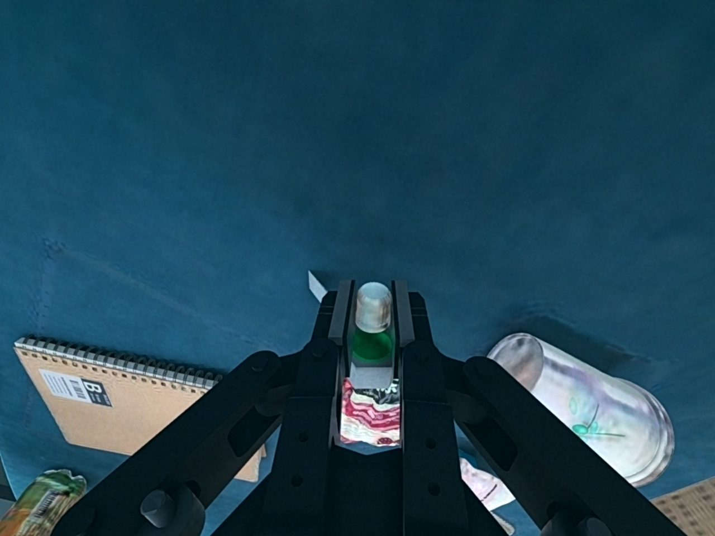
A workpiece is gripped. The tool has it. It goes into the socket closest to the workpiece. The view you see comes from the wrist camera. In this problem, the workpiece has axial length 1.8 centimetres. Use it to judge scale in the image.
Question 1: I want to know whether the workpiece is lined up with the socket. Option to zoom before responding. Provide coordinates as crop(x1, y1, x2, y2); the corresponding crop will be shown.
crop(330, 290, 440, 400)
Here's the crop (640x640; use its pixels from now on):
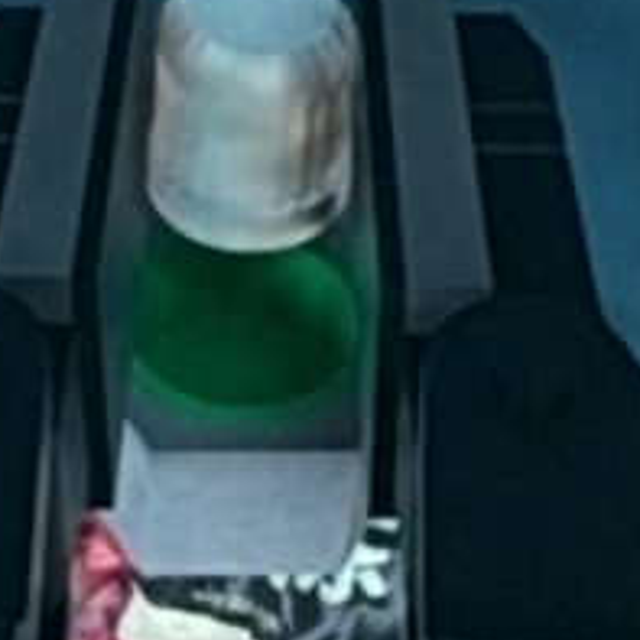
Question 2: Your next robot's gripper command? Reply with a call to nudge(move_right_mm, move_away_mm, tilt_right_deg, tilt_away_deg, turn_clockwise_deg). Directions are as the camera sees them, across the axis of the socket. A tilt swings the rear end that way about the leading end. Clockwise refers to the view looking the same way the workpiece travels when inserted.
nudge(0.5, 2.1, 1, 1, 0)
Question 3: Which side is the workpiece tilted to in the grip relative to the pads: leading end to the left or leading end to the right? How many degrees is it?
Left, 3°
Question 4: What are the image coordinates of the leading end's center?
(248, 179)
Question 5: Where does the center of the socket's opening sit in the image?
(241, 315)
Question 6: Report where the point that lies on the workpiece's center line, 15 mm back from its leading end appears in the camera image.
(258, 32)
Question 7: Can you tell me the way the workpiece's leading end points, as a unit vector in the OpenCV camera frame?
[-0.02, 0.83, 0.56]
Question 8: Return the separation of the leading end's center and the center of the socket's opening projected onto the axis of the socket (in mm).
17.6 mm
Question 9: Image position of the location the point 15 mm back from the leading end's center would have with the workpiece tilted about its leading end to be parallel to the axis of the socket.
(262, 30)
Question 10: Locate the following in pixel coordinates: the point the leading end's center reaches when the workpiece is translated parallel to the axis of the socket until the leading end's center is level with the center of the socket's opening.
(234, 333)
